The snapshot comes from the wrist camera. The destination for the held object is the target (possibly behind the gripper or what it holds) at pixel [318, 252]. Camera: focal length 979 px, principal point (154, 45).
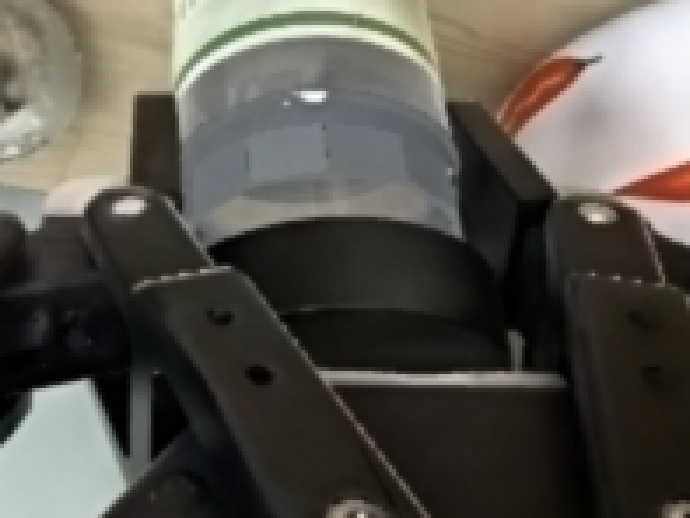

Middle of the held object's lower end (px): (325, 302)
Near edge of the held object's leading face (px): (316, 215)
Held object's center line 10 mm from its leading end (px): (333, 365)
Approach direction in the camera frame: [0.02, -0.74, 0.67]
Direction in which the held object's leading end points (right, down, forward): [0.00, -0.75, 0.66]
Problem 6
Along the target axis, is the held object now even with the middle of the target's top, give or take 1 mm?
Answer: No
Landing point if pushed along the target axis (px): (321, 263)
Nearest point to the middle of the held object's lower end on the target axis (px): (322, 291)
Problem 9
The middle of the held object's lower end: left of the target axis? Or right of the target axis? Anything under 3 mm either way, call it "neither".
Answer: neither
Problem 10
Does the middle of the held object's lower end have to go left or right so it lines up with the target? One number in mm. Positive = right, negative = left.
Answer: 0
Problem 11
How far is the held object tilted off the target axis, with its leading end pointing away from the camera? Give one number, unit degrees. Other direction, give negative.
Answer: -1
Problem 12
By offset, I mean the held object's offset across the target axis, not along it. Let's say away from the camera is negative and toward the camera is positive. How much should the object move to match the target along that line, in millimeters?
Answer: +3 mm
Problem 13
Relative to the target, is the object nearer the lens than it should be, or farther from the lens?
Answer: Farther
